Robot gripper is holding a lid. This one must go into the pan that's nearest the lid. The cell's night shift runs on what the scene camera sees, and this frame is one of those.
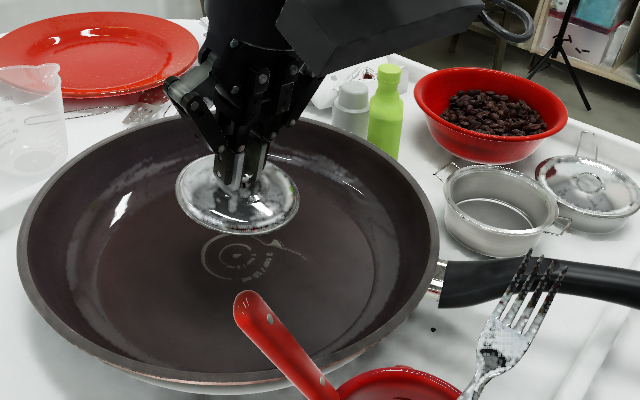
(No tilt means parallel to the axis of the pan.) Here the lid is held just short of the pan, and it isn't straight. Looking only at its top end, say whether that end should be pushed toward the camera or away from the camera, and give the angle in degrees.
Away from the camera, 4.1°

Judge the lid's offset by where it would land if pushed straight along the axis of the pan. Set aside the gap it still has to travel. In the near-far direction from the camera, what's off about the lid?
It's too far from the camera.
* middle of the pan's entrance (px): (238, 209)
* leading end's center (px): (238, 192)
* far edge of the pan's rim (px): (236, 112)
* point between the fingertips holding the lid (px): (237, 178)
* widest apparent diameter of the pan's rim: 402 px
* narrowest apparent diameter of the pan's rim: 258 px
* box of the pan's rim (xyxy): [28, 113, 430, 372]
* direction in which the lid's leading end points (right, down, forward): [-0.21, 0.74, 0.64]
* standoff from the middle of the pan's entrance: 12.9 mm
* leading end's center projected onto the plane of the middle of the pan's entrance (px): (238, 205)
